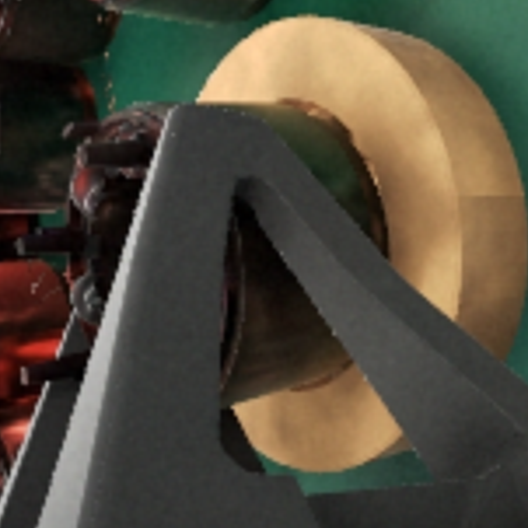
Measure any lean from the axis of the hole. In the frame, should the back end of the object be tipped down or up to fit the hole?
up
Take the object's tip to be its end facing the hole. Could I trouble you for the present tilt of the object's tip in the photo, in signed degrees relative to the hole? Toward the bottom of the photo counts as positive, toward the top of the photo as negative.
-4°
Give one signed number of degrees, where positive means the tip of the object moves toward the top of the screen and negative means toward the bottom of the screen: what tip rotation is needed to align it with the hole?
-4
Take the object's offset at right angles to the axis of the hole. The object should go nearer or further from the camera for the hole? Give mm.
Further, 7 mm.
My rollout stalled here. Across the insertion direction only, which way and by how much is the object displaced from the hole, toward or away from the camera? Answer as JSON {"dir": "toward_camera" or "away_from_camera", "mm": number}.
{"dir": "toward_camera", "mm": 7}
